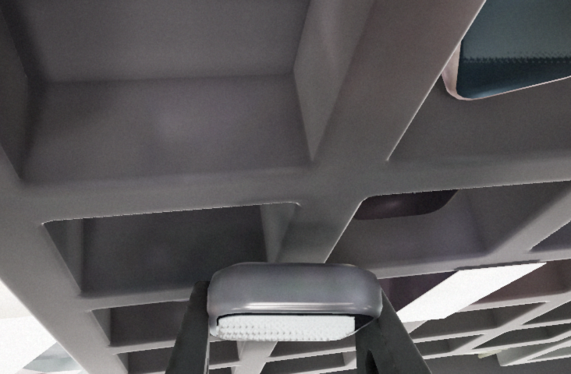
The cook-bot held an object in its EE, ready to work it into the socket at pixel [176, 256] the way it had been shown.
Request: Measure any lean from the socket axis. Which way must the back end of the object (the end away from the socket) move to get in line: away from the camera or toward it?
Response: Toward it
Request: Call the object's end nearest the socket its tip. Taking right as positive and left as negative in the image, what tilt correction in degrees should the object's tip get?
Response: -8°
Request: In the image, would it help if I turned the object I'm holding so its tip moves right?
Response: No
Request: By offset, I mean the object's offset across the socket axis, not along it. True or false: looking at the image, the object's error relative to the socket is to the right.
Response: True
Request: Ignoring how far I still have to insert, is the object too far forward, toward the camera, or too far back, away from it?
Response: It's too far forward.
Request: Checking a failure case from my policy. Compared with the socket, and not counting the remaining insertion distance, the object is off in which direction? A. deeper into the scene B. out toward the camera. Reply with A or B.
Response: B
